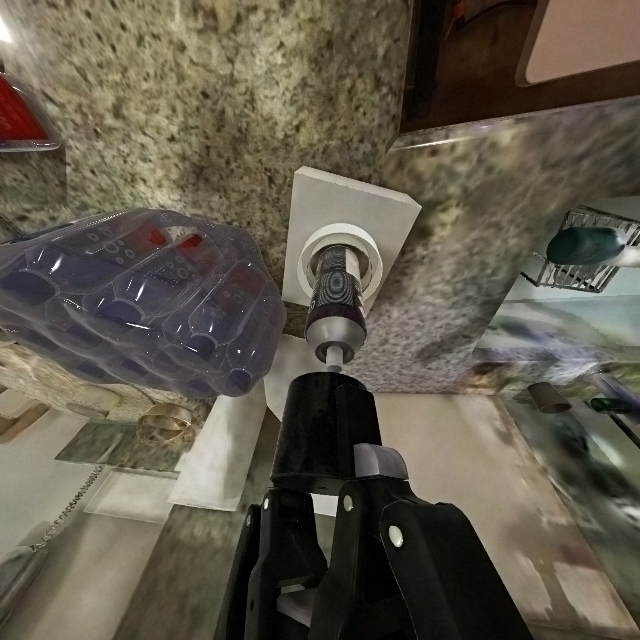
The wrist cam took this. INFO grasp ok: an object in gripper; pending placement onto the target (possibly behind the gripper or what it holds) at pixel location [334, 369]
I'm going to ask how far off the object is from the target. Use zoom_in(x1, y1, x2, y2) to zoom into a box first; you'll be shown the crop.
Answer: zoom_in(250, 320, 400, 470)
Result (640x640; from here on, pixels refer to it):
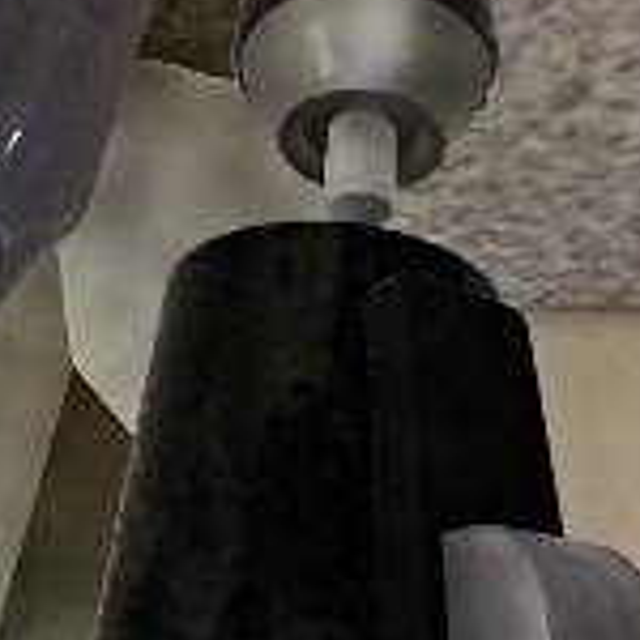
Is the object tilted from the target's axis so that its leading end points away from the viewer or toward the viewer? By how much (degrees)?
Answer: Away, 0.1°
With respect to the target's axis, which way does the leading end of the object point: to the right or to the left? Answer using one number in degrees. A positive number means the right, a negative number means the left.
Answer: 0.0
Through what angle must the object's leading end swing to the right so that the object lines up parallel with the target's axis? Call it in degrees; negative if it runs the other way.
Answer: 0.0
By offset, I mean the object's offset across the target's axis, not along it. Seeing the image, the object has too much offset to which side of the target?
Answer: The left
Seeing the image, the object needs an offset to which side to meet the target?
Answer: The right
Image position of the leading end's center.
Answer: (332, 315)
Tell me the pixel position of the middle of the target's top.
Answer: (358, 212)
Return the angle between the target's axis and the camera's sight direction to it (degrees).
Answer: 56.4°
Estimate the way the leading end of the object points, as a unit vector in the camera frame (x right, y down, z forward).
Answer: [0.09, -0.67, 0.74]
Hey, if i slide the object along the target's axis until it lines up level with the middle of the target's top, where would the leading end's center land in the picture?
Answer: (338, 219)
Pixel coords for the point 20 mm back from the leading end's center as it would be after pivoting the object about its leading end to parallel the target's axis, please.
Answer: (324, 454)
